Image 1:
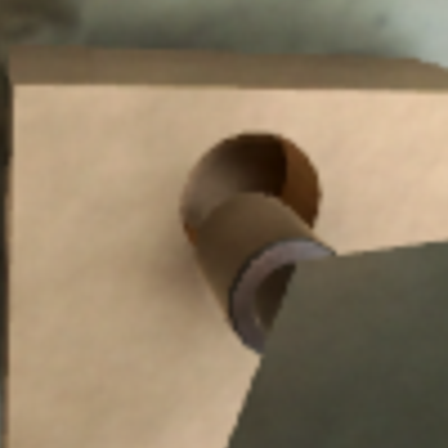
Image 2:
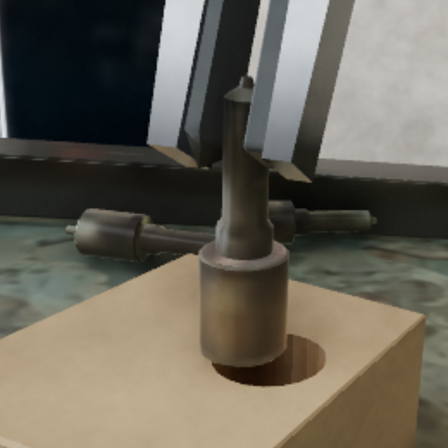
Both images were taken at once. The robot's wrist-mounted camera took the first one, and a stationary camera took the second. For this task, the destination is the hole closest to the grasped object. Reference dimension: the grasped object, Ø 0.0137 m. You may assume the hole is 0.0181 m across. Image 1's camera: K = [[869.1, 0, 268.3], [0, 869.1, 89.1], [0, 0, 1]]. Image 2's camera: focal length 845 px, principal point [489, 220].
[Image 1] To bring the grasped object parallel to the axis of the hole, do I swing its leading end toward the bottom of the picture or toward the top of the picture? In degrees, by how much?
0 deg
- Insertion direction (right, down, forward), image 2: [-0.11, 0.94, 0.32]
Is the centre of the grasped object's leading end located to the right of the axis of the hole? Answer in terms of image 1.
No
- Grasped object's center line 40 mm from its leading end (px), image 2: [246, 110]
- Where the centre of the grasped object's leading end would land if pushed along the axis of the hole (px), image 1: [247, 244]
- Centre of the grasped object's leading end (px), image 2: [243, 347]
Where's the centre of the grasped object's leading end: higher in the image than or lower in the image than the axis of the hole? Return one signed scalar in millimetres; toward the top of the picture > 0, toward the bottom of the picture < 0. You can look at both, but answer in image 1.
-5
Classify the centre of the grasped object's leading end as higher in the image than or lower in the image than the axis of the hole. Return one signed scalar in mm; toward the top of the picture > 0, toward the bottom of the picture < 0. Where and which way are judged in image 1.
-5
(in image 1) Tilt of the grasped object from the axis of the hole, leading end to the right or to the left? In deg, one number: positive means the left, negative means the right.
1
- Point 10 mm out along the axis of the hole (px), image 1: [275, 229]
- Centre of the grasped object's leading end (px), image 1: [247, 245]
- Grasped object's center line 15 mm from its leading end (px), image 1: [284, 291]
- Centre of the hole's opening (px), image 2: [270, 358]
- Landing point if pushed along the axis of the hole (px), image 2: [243, 348]
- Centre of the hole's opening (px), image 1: [252, 203]
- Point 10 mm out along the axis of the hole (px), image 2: [271, 302]
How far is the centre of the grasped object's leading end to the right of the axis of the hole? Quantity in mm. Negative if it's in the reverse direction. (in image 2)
-4
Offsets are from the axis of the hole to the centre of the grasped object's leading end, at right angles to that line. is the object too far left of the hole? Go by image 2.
yes
